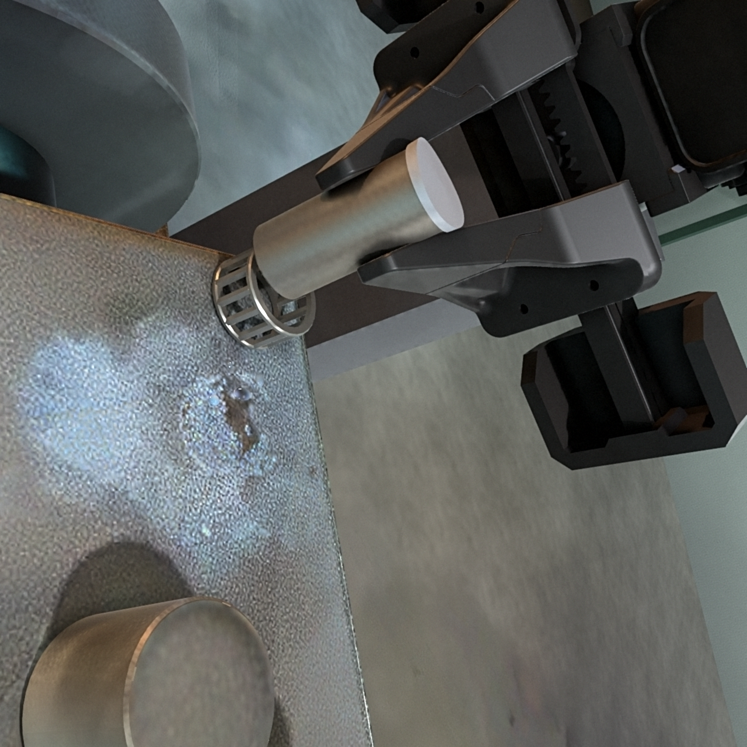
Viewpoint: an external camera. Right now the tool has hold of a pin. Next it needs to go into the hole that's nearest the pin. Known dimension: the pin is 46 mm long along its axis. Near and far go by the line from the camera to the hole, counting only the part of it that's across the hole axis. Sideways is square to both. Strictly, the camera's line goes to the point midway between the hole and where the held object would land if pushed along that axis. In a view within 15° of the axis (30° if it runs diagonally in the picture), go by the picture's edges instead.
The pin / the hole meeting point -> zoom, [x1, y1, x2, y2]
[170, 70, 480, 380]
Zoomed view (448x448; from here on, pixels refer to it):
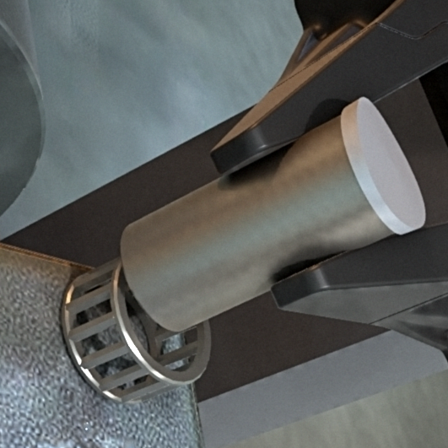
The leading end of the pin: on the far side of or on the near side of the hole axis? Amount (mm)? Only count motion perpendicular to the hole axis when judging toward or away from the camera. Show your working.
Leading end at x=155, y=278, hole at x=165, y=315
Gap along the axis ≈ 2.0 mm
Pushed straight in, it lands at x=146, y=282
Its miss has a component of 3.9 px to the near side
Scale that way ≈ 3.42 px/mm
Offset = 3.9 / 3.42 = 1.1 mm
Answer: 1.1 mm to the near side
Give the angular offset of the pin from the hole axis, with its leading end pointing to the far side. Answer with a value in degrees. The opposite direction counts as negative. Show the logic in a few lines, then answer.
If it were straight, the pin would be seen about 55° from end-on
It's seen about 62° from end-on
Its rear end leans 62 - 55 = 7° to the far side, so its leading end points to the near side
Answer: -7
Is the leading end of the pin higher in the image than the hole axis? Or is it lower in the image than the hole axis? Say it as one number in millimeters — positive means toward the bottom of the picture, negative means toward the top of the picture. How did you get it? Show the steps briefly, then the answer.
Leading end at x=155, y=278, hole at x=165, y=315
Gap along the axis ≈ 2.0 mm
Pushed straight in, it lands at x=146, y=282
Its miss has a component of 38.1 px toward the top of the picture
Scale that way ≈ 5.9 px/mm
Offset = 38.1 / 5.9 = 6.5 mm
Answer: -6.5
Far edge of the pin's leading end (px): x=179, y=268
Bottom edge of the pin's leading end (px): x=180, y=331
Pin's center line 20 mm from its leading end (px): x=252, y=230
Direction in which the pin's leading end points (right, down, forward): [-0.84, 0.33, 0.42]
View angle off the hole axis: 54°
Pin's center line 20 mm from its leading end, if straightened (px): x=247, y=236
